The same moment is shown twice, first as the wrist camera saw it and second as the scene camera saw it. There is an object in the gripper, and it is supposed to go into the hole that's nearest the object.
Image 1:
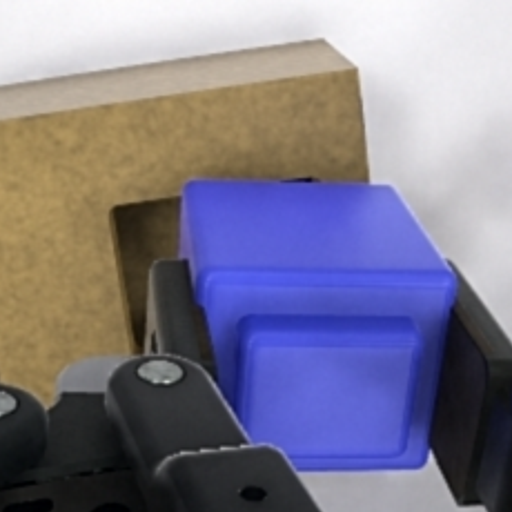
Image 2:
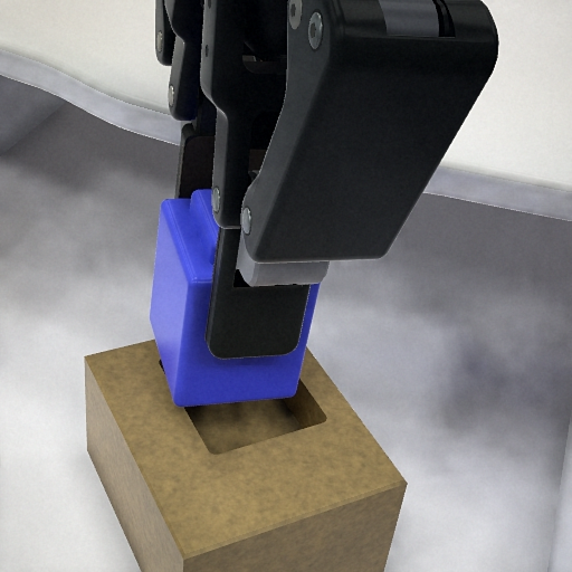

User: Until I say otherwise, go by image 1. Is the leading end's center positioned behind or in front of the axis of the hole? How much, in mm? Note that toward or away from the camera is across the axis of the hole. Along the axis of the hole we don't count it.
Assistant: In front, 0.5 mm
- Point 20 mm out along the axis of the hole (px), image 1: (236, 325)
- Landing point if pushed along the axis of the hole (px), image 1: (281, 262)

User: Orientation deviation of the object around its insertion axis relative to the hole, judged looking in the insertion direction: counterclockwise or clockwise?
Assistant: clockwise

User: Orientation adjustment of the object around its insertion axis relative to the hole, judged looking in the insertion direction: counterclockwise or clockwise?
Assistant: counterclockwise
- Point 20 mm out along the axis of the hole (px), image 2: (247, 331)
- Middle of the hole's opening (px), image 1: (226, 281)
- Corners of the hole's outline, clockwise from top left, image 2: (156, 359), (266, 331), (329, 420), (211, 456)
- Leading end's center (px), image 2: (219, 358)
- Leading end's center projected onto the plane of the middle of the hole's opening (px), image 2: (219, 367)
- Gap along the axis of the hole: 3.1 mm
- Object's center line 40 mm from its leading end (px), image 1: (321, 382)

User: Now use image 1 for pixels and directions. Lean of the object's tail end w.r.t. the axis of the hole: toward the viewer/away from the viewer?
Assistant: Away

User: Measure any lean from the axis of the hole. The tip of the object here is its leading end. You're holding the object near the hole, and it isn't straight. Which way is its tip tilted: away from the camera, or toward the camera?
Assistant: toward
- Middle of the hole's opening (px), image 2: (241, 389)

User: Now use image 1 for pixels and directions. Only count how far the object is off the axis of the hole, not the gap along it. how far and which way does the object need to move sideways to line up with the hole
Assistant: 10.0 mm left

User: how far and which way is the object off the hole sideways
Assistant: 10.0 mm right
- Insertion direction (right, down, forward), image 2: [-0.10, 0.78, 0.61]
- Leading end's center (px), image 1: (283, 268)

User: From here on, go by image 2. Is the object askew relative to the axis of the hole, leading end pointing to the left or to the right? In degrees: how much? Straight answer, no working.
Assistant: Left, 3 degrees

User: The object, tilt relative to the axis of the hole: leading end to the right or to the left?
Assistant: Left
